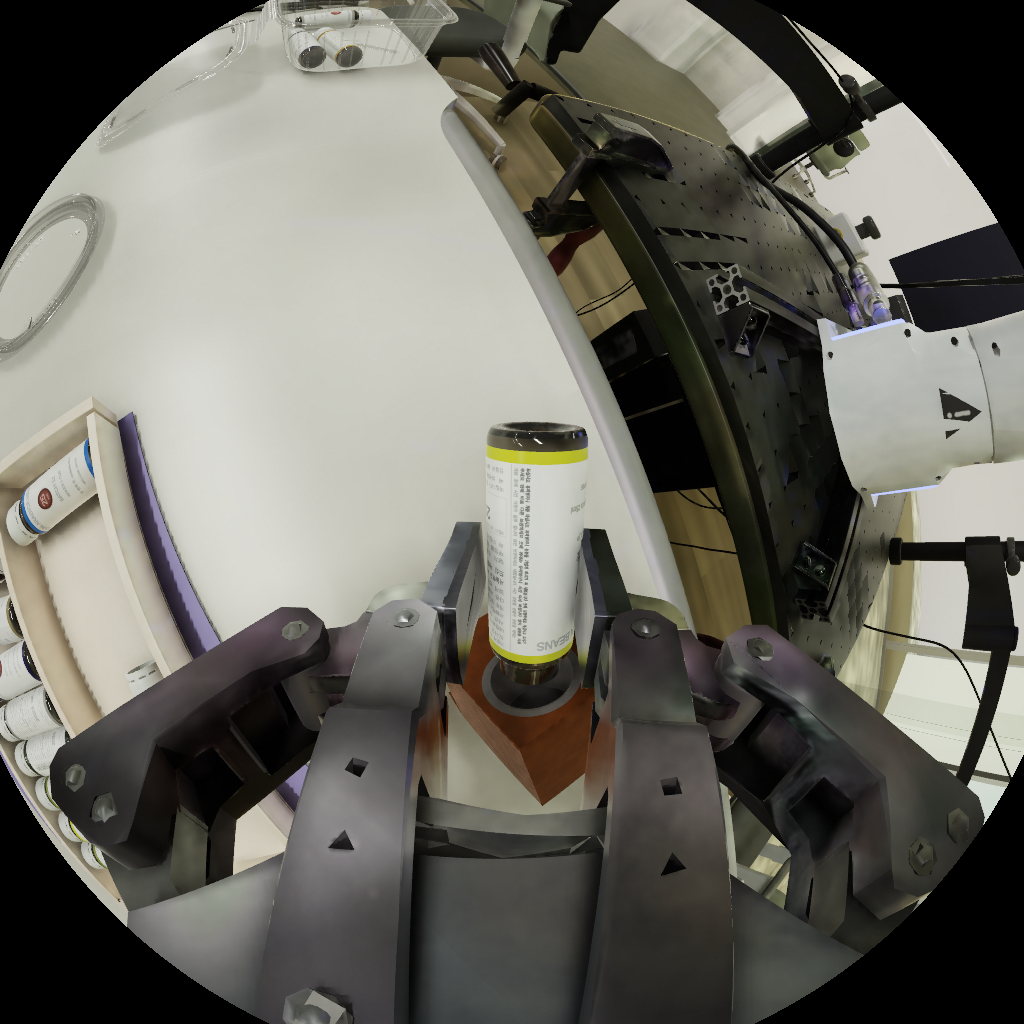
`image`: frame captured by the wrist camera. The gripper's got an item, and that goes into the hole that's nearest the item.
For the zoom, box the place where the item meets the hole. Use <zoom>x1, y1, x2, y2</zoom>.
<zoom>240, 250, 720, 730</zoom>
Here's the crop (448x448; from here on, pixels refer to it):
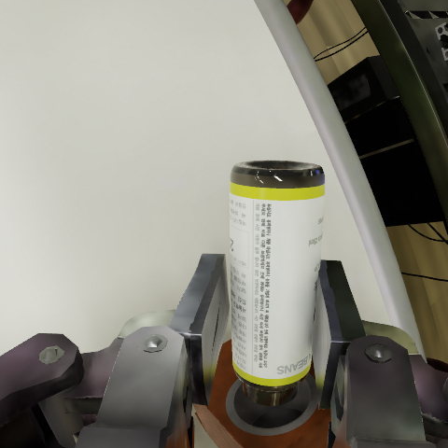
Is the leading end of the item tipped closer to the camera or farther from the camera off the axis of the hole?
closer
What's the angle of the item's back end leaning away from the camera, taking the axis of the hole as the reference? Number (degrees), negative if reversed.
6
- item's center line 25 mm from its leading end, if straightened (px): (256, 330)
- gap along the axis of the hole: 5.4 mm
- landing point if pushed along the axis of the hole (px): (273, 397)
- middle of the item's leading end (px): (270, 386)
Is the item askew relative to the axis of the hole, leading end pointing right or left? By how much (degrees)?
12° left
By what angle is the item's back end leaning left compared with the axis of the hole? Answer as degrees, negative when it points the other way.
-12
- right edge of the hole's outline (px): (309, 386)
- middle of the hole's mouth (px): (271, 396)
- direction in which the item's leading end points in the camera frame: [-0.01, 0.95, 0.33]
